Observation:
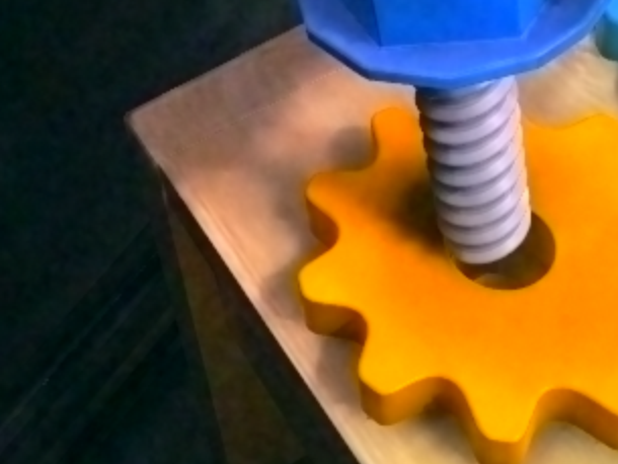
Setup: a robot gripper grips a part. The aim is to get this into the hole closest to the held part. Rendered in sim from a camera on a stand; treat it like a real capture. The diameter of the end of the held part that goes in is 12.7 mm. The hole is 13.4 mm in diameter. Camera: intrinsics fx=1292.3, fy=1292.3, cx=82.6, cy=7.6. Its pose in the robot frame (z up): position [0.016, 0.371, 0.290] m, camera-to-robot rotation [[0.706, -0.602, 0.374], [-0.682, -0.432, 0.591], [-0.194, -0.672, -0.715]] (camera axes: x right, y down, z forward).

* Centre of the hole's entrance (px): (500, 244)
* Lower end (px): (483, 234)
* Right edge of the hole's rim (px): (555, 250)
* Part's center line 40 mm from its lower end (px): (451, 21)
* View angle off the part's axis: 36 degrees
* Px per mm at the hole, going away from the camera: 6.5
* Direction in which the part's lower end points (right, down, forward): [0.29, 0.71, 0.64]
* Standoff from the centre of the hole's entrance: 1.0 mm
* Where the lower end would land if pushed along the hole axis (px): (482, 238)
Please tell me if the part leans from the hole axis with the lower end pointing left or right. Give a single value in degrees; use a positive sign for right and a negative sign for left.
+6
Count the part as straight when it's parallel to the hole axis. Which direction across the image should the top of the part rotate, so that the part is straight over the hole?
Right
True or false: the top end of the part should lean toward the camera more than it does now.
True
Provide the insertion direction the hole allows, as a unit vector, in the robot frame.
[0.00, 0.00, -1.00]
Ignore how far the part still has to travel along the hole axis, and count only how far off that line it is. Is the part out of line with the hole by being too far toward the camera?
No
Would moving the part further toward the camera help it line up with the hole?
Yes
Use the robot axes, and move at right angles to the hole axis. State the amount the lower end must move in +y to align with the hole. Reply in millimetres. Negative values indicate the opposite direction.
-2.3
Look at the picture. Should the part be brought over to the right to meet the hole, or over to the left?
right
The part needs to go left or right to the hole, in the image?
Right
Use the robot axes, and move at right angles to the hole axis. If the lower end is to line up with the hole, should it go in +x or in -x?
+x
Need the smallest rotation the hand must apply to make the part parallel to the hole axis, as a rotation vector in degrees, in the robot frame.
[7, 1, 0]
